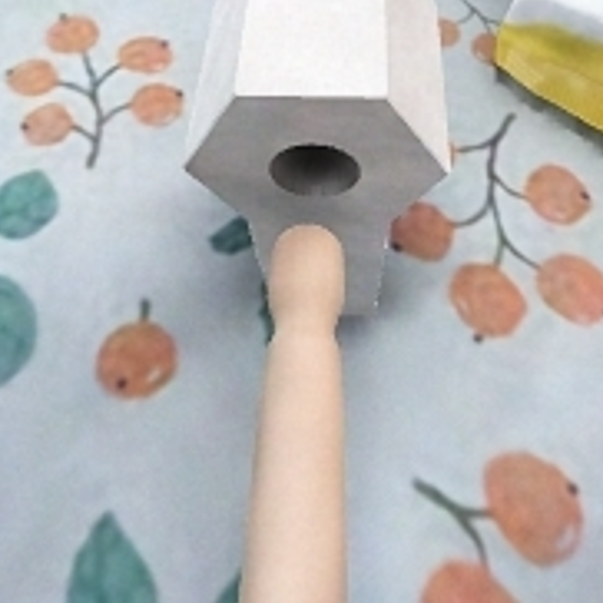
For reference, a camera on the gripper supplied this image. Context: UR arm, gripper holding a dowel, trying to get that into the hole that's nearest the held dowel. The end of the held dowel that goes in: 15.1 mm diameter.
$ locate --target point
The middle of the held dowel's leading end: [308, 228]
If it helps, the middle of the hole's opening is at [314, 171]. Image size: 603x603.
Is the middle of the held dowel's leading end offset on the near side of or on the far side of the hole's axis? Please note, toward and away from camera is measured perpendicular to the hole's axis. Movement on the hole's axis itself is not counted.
far side

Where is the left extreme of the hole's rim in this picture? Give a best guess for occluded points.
[268, 169]

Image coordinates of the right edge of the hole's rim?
[360, 174]

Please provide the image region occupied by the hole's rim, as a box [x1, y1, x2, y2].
[268, 144, 360, 197]

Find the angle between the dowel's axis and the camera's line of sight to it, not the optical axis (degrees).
58.1

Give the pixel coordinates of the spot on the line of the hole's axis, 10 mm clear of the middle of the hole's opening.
[312, 213]

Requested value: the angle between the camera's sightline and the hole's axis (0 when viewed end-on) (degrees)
55.1

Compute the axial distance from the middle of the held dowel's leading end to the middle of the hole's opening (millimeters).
7.7

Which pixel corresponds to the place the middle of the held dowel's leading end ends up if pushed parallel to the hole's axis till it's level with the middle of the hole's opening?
[310, 197]
